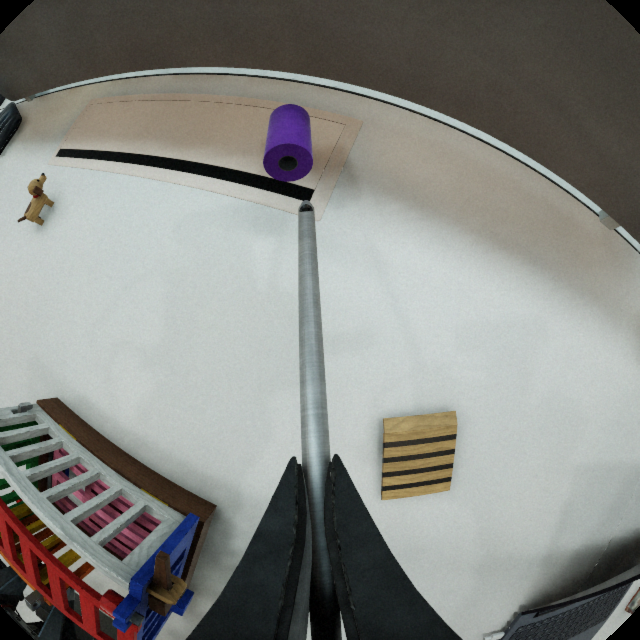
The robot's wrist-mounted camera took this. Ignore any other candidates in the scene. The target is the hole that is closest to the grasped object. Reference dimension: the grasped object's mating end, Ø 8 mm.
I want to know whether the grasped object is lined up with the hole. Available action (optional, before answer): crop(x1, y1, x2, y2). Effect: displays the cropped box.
crop(240, 120, 370, 250)
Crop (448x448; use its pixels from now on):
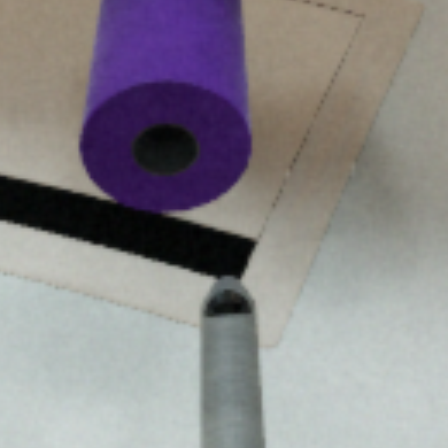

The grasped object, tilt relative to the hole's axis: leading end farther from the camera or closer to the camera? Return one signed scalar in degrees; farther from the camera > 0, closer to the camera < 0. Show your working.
Leading end at (227, 287)
30 mm back along its center line: (231, 414)
If it were straight, that would be at (234, 443)
The difference has a component of 26.6 px closer to the camera
At about 4.78 px/mm, that's 26.6 / 4.78 = 5.6 mm
Its tail end leans asin(5.6 / 30) = 11° that way, so its leading end points farther from the camera
Answer: 11

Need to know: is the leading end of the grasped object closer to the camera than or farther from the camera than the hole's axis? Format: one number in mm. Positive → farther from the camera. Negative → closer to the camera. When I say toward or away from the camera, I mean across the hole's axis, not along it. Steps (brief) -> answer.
Leading end at (227, 287), hole at (165, 149)
Gap along the axis ≈ 34.5 mm
Pushed straight in, it lands at (222, 154)
Its miss has a component of 5.4 px farther from the camera
Scale that way ≈ 4.56 px/mm
Offset = 5.4 / 4.56 = 1.2 mm
Answer: 1.2

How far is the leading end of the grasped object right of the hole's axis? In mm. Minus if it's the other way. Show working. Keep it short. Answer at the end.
Leading end at (227, 287), hole at (165, 149)
Gap along the axis ≈ 34.5 mm
Pushed straight in, it lands at (222, 154)
Its miss has a component of 57.4 px right
Scale that way ≈ 5.88 px/mm
Offset = 57.4 / 5.88 = 9.8 mm
Answer: 9.8

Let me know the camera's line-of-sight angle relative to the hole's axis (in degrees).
36 degrees

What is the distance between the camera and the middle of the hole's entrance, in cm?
18.1 cm

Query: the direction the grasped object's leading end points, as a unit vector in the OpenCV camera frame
[-0.05, -0.82, 0.57]
